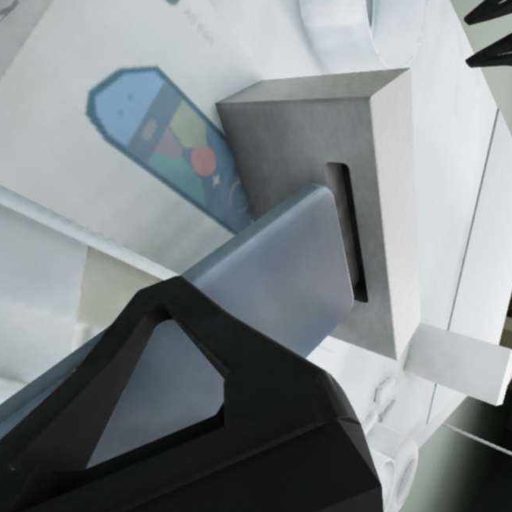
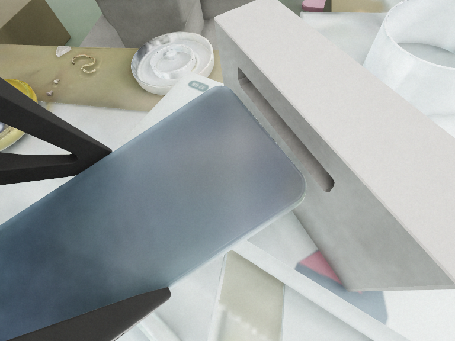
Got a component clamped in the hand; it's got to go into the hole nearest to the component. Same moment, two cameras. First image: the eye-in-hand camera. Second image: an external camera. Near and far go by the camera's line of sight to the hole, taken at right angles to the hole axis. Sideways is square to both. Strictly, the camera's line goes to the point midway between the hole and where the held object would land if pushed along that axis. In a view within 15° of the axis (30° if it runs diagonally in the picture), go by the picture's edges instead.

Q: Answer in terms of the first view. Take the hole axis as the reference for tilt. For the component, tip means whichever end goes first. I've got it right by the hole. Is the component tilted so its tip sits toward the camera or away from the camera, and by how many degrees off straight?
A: Tip toward the camera, 8°

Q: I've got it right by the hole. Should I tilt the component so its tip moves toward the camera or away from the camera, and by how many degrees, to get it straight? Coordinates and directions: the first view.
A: Tip away from the camera, 8°

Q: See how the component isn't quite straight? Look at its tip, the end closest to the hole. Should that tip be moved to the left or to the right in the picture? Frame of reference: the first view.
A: Left
